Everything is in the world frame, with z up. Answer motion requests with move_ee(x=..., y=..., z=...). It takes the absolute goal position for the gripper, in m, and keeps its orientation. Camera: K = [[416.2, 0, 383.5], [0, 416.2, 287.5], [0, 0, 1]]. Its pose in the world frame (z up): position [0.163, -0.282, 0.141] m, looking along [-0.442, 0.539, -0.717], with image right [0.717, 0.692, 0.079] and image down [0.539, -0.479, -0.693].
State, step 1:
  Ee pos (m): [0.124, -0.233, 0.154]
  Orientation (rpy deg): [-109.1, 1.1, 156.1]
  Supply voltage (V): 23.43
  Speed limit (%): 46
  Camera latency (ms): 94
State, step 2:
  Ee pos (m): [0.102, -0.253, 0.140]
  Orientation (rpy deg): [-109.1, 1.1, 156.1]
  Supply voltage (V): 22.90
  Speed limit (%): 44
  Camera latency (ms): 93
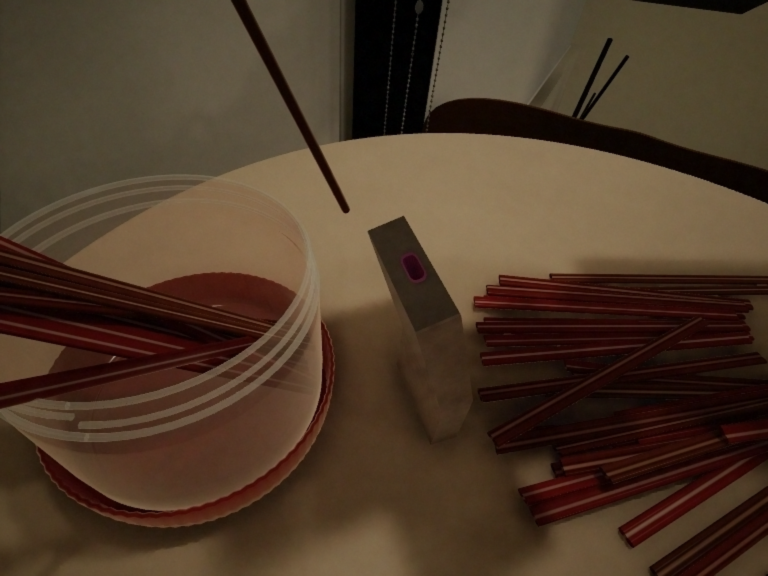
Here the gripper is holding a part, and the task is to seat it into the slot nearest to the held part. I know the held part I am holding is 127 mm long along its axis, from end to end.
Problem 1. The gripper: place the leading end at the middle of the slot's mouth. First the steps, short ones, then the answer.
Now at [0.102, -0.253, 0.140]
Move by [0.011, 0.013, -0.018]
x: 0.102 + 0.011 = 0.113
y: -0.253 + 0.013 = -0.240
z: 0.140 - 0.018 = 0.122
Answer: move_ee(x=0.113, y=-0.240, z=0.122)
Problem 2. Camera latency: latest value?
93 ms
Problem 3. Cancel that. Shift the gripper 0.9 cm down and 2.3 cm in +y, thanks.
move_ee(x=0.102, y=-0.230, z=0.131)
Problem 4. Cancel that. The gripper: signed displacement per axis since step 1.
[-0.022, -0.020, -0.014]
